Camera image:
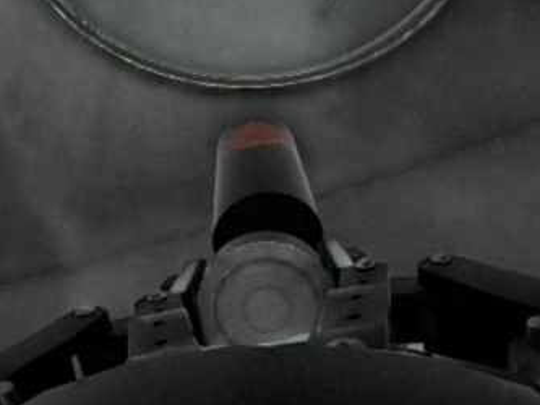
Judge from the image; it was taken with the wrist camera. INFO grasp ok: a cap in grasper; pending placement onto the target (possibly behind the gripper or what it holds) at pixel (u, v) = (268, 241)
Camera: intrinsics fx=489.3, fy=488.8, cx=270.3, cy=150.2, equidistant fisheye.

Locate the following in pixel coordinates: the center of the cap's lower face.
(266, 294)
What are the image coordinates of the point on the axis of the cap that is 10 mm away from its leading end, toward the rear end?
(266, 306)
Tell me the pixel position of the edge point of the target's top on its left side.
(212, 248)
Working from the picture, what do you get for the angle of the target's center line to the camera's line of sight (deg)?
33
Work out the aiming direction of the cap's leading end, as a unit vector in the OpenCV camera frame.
[-0.02, -0.07, 1.00]
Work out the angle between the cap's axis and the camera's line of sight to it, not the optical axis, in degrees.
21
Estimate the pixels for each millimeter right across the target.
2.8
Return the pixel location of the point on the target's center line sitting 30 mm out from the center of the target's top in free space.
(275, 293)
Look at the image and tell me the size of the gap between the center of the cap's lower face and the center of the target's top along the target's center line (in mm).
29.4
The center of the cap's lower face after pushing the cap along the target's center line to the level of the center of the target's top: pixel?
(260, 242)
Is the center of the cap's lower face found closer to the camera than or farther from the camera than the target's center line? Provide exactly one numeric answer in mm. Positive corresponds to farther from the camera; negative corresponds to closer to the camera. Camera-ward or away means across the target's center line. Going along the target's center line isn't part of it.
0.1
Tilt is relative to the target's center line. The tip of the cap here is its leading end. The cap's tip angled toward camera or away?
away
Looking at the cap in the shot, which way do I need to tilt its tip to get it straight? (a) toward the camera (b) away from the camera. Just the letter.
a
